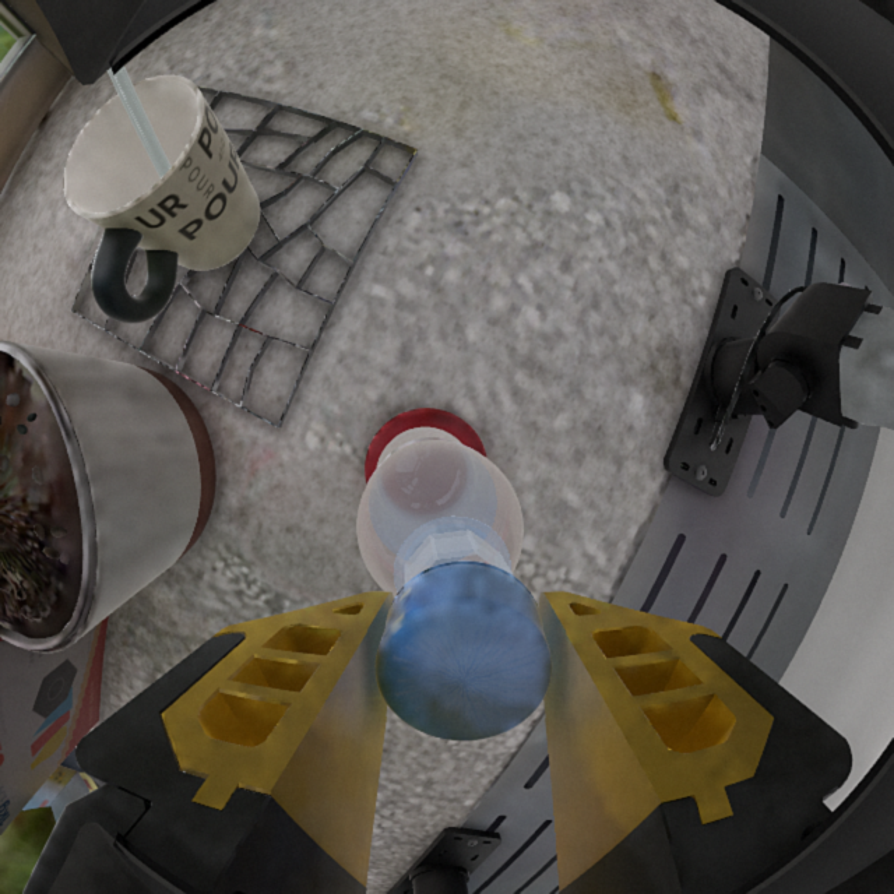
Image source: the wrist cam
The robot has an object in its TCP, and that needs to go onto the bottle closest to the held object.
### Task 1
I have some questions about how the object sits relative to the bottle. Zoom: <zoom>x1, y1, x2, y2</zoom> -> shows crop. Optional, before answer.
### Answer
<zoom>340, 460, 610, 730</zoom>
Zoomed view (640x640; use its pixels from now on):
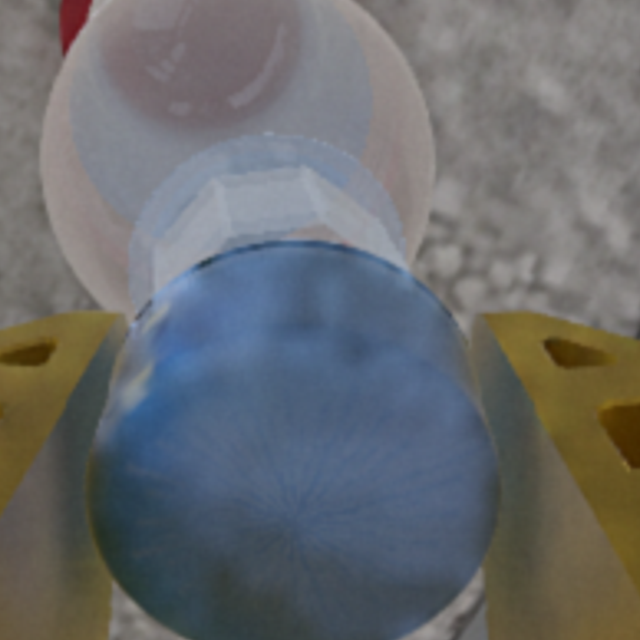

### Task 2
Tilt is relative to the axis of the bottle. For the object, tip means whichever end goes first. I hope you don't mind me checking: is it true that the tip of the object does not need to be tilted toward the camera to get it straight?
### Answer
No

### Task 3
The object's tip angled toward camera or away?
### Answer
away

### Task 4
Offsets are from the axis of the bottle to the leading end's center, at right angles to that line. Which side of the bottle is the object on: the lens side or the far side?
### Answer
the far side

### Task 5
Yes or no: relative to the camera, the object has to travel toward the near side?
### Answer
Yes

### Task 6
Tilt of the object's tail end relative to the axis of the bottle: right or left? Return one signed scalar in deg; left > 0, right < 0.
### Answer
7

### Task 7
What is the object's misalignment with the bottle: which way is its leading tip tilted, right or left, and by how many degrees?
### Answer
Right, 7 degrees

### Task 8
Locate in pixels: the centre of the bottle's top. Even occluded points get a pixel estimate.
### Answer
(287, 336)

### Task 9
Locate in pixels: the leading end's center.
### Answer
(294, 403)

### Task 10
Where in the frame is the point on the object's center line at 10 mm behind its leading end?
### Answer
(293, 460)

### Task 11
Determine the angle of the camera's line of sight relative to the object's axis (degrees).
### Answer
28

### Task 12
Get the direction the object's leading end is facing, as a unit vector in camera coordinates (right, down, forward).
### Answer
[0.04, -0.07, 1.00]

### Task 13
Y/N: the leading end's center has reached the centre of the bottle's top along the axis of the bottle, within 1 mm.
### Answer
No

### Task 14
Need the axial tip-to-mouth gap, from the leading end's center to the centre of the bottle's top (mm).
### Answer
10.4

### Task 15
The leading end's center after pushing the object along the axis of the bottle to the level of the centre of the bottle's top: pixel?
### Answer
(281, 354)
